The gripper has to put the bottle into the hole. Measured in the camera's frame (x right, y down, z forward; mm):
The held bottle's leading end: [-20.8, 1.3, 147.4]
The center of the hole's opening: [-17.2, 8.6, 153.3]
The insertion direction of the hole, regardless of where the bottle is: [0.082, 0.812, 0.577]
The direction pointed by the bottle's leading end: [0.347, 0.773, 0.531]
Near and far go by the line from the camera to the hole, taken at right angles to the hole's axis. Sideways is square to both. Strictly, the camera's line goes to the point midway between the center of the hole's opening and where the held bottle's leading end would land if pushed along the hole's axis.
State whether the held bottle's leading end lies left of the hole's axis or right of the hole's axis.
left

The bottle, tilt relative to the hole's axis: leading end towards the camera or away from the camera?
towards

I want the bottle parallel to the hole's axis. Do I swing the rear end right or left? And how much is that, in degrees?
right, 15.0°
